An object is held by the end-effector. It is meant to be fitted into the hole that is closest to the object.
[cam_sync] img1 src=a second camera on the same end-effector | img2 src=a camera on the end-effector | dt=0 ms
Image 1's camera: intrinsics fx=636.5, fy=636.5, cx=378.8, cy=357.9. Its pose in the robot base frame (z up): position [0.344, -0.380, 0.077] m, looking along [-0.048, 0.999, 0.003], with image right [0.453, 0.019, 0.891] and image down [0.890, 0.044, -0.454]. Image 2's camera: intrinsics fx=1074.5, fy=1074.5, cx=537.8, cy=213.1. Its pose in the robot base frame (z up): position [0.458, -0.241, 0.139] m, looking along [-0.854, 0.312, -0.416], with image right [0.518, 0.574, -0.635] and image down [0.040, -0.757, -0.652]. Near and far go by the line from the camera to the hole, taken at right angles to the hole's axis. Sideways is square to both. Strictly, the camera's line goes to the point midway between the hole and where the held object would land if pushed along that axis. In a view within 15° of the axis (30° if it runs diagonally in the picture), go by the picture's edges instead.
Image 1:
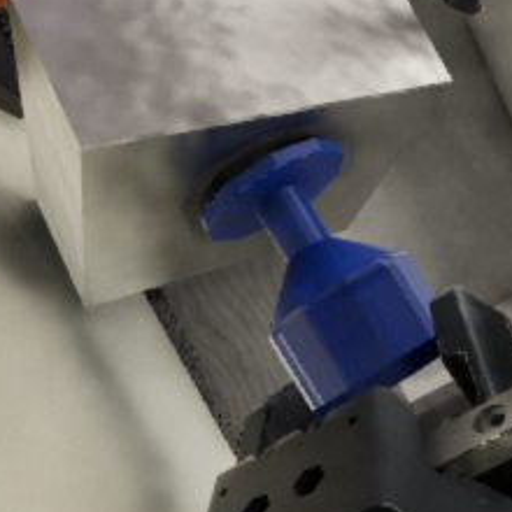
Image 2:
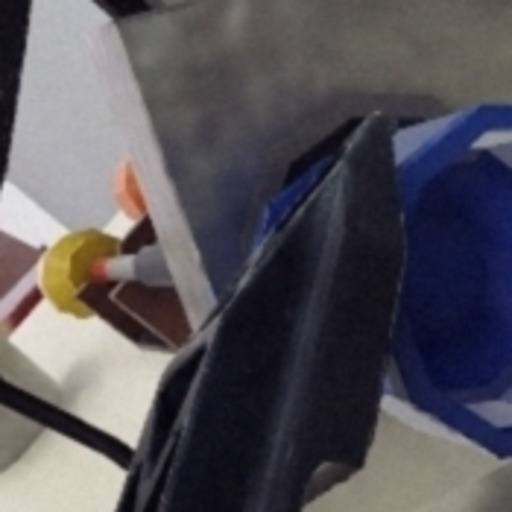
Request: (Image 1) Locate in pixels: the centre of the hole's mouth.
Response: (270, 184)
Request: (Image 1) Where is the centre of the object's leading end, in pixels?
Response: (269, 186)
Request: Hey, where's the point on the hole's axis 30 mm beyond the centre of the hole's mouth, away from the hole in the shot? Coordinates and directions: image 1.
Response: (315, 273)
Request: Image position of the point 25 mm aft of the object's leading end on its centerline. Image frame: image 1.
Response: (317, 263)
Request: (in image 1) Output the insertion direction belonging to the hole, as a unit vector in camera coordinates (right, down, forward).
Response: [-0.45, -0.88, 0.12]
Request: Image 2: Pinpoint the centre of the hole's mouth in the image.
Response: (388, 235)
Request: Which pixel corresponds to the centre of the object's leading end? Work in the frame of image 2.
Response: (366, 275)
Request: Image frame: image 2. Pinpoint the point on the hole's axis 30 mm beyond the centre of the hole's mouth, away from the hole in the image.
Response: (454, 255)
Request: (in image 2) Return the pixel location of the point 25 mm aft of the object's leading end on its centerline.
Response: (421, 275)
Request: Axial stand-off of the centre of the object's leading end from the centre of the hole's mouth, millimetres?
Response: 4.6 mm
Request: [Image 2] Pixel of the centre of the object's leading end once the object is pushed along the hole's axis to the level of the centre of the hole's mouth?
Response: (357, 271)
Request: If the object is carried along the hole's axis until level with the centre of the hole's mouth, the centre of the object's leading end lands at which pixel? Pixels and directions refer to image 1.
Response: (262, 172)
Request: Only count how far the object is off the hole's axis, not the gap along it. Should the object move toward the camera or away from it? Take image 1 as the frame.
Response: away
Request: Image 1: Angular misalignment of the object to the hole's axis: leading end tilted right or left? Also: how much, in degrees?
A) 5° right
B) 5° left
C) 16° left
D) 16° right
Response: B
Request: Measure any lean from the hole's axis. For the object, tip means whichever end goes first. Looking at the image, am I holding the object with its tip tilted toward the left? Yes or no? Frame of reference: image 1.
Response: Yes
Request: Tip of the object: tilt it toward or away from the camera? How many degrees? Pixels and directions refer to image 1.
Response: Away, 6°
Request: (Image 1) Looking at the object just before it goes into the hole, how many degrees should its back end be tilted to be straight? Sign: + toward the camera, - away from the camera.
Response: +6°
